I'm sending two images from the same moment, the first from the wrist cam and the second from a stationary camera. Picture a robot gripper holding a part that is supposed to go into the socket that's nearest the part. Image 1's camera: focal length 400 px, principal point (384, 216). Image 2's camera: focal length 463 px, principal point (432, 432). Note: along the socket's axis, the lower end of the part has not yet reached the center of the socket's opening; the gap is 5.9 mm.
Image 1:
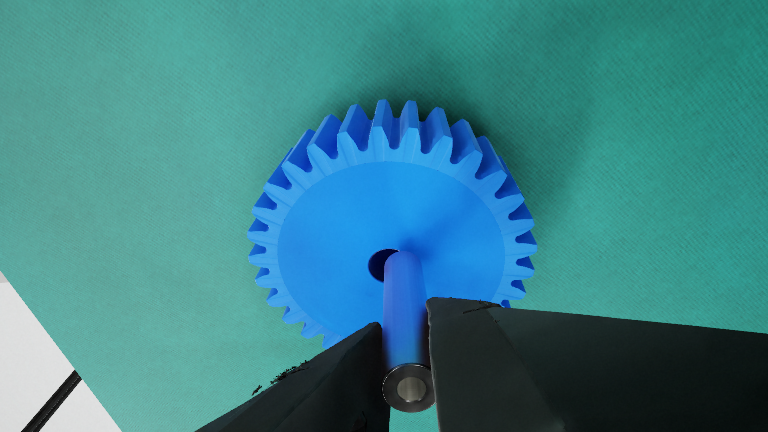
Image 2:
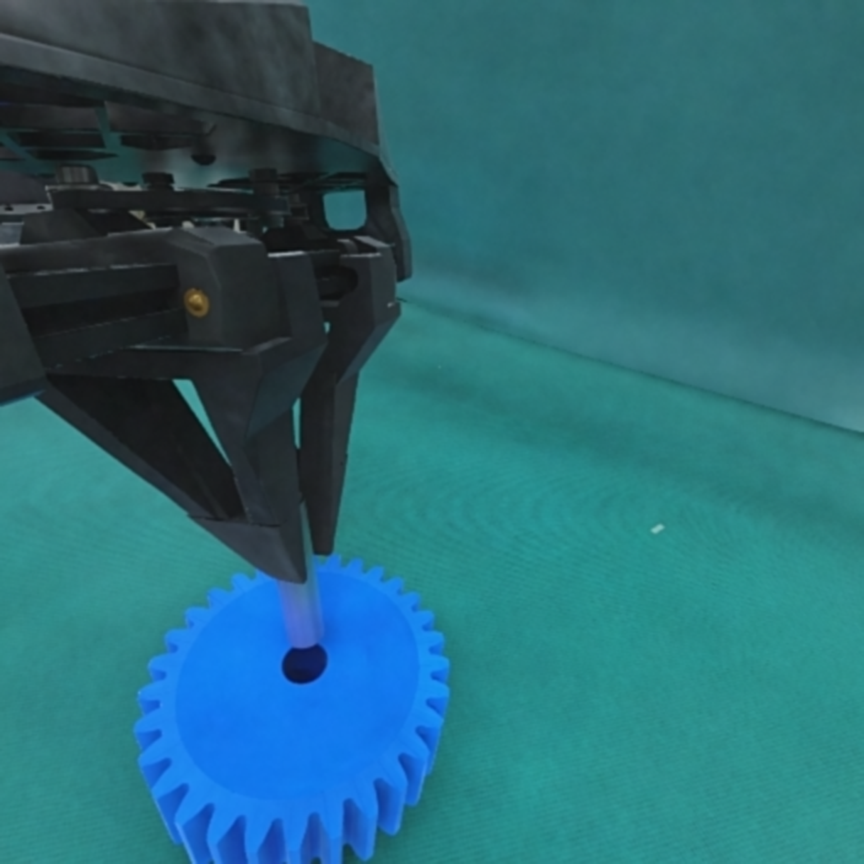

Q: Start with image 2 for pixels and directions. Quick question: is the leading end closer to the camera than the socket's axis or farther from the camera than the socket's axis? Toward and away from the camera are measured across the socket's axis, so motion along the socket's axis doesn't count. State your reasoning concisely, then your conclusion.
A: Image 2: leading end at (306, 634), socket at (304, 662)
Image 1: leading end at (403, 267), socket at (389, 266)
Let g be the gap along the axis, d the offset away from image 2's camera, and s the offset to the right in image 2
s ≈ 0.9 mm
In image 2 it looks 8.3 mm out along the axis: 0.53 g + 0.85 d = 8.3
In image 1 it looks 0.0 mm out along the axis: 0.6 g - 0.65 d + 0.47 s = 0.0
Solving: g = 5.9 mm, d = 6.1 mm
So: farther

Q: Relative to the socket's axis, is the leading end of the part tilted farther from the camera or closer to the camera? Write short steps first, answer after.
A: Leading end at (306, 634)
10 mm back along its center line: (302, 612)
If it were straight, that would be at (305, 615)
The difference has a component of 4.4 px farther from the camera
At about 2.59 px/mm, that's 4.4 / 2.59 = 1.7 mm
Its back end leans asin(1.7 / 10) = 10° that way, so its leading end points closer to the camera
So: closer

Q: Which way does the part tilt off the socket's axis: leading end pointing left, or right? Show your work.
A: Leading end at (306, 634)
10 mm back along its center line: (302, 612)
If it were straight, that would be at (305, 615)
The difference has a component of 2.9 px left
At about 3.2 px/mm, that's 2.9 / 3.2 = 0.9 mm
Its back end leans asin(0.9 / 10) = 5° that way, so its leading end points right
So: right
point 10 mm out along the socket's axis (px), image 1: (388, 285)
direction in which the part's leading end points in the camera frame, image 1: [0.01, -0.32, 0.95]
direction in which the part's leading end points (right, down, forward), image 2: [0.02, 0.92, 0.40]
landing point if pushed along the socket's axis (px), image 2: (306, 645)
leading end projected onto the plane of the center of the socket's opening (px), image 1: (403, 256)
